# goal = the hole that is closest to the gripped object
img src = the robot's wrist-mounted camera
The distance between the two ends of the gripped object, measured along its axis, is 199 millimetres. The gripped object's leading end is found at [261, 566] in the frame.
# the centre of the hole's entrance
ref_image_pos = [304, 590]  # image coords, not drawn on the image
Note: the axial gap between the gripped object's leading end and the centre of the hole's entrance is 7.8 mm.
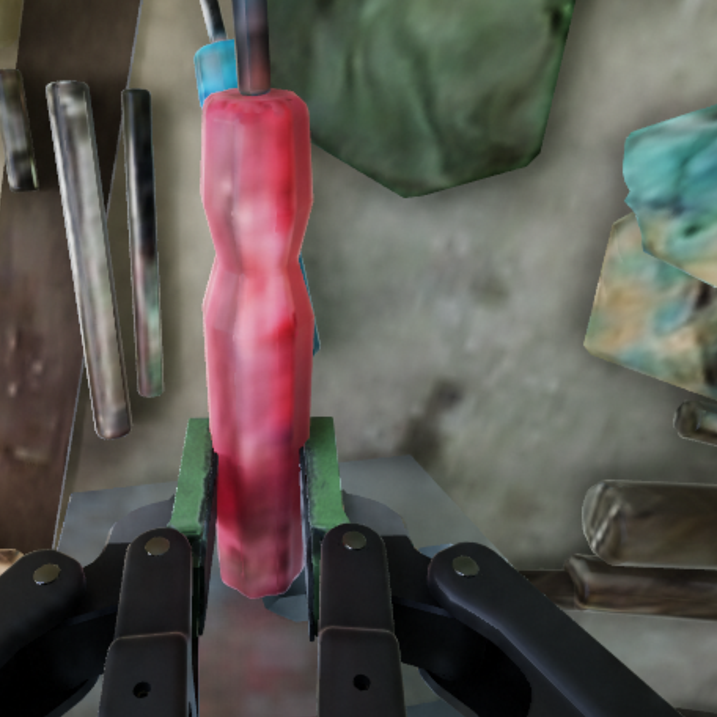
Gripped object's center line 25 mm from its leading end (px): [259, 500]
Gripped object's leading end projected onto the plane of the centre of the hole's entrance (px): [262, 591]
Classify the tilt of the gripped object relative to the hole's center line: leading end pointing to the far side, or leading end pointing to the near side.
Far side
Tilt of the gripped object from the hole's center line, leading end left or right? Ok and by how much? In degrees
1 degree left
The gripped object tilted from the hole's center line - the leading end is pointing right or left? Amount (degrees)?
1 degree left
